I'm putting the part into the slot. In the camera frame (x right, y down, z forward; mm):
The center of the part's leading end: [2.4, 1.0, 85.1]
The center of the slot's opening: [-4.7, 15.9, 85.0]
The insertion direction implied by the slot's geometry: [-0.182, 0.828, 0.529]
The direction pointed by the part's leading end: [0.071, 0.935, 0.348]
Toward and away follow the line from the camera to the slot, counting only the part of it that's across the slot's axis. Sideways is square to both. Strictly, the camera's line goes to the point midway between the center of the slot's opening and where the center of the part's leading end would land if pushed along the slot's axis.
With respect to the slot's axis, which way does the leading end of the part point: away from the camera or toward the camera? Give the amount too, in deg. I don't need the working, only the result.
toward, 10.6 degrees
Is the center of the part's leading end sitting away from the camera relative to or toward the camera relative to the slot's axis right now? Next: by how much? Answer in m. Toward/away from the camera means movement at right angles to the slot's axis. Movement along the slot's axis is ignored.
away, 0.0086 m
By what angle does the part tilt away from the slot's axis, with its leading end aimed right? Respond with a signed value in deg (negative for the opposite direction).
15.8
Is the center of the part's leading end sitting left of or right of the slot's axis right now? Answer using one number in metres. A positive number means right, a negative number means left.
0.0037
